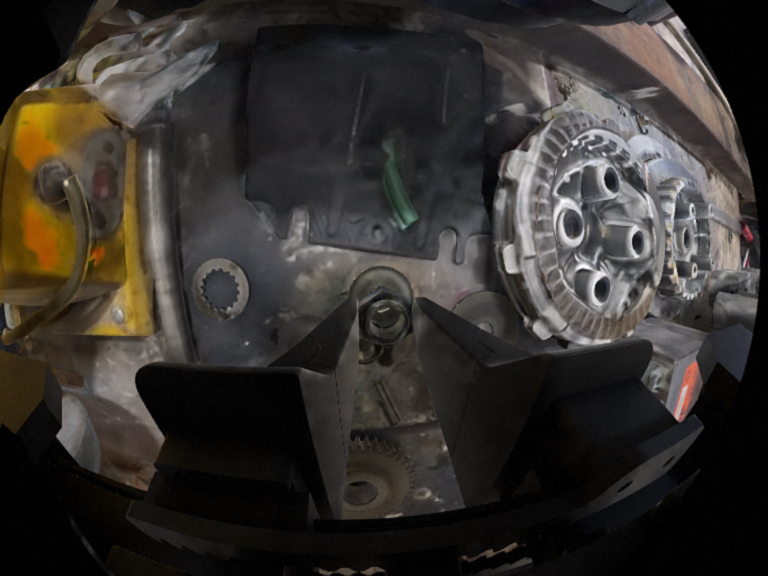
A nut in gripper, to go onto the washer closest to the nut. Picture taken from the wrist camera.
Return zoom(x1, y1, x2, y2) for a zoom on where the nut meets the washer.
zoom(300, 260, 450, 410)
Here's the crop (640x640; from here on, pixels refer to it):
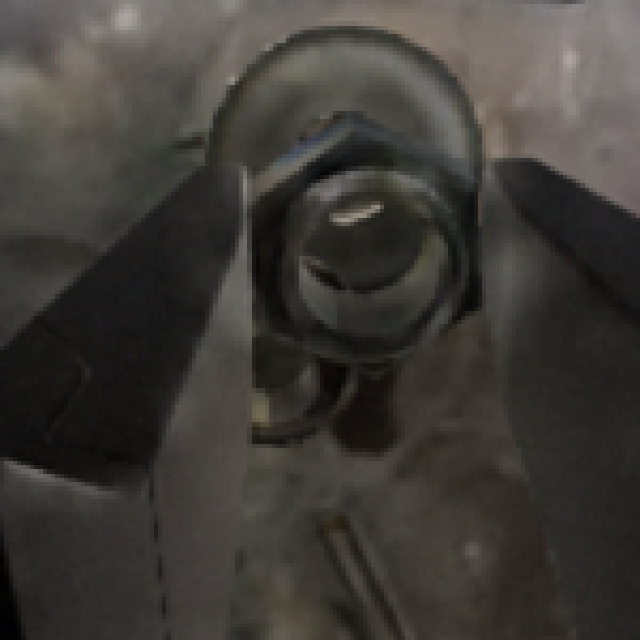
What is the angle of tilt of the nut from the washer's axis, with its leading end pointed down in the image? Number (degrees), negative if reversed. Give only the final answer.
-7
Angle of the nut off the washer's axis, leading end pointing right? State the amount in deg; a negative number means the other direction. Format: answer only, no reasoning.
5
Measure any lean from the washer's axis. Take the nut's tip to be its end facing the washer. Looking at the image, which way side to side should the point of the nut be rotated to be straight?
Left
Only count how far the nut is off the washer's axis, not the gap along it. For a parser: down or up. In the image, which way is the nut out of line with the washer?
down
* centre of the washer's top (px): [347, 167]
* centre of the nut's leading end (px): [360, 232]
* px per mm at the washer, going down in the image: 9.6
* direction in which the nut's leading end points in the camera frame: [-0.08, -0.26, 0.96]
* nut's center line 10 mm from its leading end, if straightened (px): [381, 259]
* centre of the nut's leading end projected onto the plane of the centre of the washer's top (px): [333, 198]
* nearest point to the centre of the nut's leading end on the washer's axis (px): [375, 198]
